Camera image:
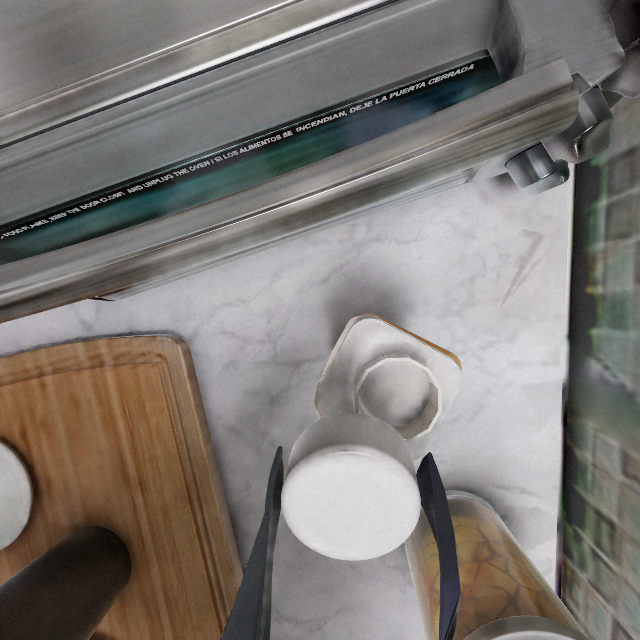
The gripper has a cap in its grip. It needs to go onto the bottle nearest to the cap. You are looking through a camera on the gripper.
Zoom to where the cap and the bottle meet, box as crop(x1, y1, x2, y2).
crop(220, 300, 500, 580)
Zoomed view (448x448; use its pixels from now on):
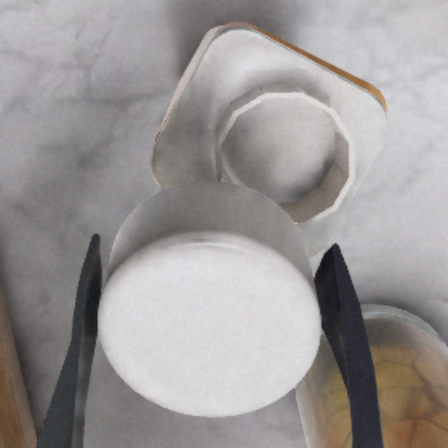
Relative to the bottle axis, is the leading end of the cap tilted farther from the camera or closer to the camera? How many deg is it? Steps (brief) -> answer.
If it were straight, the cap would be seen about 23° from end-on
It's seen about 38° from end-on
Its rear end leans 38 - 23 = 15° farther from the camera, so its leading end points closer to the camera
Answer: Closer, 15°
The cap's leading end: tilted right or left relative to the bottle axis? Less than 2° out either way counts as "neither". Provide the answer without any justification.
Right
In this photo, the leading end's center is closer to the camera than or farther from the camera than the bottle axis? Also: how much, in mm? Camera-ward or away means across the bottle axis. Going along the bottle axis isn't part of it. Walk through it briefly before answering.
Leading end at [209, 263], bottle at [285, 161]
Gap along the axis ≈ 30.8 mm
Pushed straight on, it lands at [207, 215]
Its miss has a component of 35.5 px farther from the camera
Scale that way ≈ 3.75 px/mm
Offset = 35.5 / 3.75 = 9.5 mm
Answer: Farther, 9.5 mm
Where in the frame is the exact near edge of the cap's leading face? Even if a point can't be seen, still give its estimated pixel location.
[183, 179]
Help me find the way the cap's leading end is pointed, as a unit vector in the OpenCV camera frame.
[0.08, -0.30, 0.95]
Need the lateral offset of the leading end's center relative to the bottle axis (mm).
25.2 mm
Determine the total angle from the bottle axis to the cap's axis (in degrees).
15°
